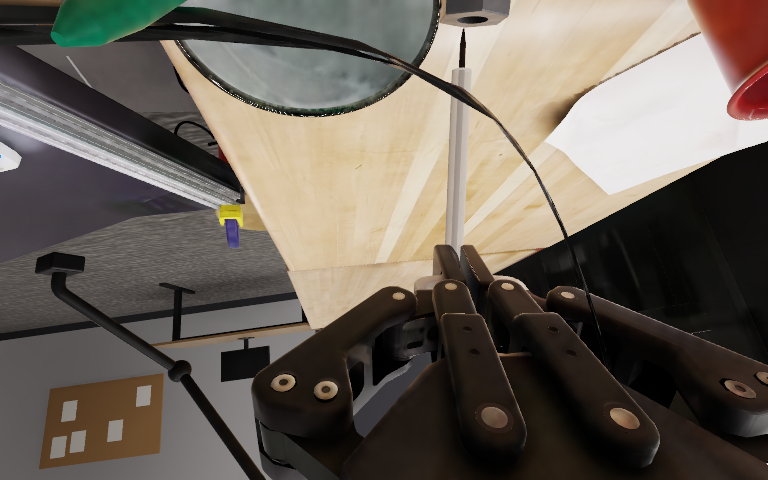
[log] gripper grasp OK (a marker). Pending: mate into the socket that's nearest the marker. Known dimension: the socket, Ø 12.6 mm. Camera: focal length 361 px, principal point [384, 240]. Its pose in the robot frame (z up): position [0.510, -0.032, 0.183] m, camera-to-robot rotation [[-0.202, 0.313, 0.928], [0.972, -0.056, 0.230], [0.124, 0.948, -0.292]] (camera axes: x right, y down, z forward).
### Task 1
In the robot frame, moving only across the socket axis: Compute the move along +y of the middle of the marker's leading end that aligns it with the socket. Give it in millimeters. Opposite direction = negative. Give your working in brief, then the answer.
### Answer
Move right ≈ 3.3 mm, along [-0.33, 0.91, 0.26]
Move farther from the camera ≈ 2.0 mm, along [0.72, 0.42, -0.55]
y: 3.3 × 0.91 + 2.0 × 0.42 = 3.8 mm
Final answer: 3.8
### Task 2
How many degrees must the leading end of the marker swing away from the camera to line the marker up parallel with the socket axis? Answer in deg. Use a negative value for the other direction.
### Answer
-8
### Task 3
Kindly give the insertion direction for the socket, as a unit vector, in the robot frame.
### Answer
[-0.61, 0.00, -0.79]
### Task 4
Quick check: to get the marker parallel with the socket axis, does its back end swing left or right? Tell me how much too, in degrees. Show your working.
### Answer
Leading end at [463, 28]
50 mm back along its center line: [458, 154]
If it were straight, that would be at [452, 153]
The difference has a component of 5.1 px right
At about 2.29 px/mm, that's 5.1 / 2.29 = 2.2 mm
Its back end leans asin(2.2 / 50) = 3° that way, so its leading end points left
Final answer: left, 3 degrees
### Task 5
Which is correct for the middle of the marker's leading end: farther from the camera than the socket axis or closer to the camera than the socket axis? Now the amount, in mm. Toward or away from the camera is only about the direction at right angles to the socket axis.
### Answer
closer, 2.0 mm
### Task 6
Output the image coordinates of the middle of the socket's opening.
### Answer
[472, 20]
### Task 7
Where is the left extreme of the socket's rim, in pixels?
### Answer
[456, 20]
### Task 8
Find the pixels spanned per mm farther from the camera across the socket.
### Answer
0.6
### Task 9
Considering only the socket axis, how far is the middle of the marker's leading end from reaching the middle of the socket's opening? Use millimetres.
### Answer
3.4 mm
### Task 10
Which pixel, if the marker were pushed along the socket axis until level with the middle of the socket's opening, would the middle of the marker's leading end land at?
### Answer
[464, 19]
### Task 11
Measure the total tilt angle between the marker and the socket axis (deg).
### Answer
9 degrees
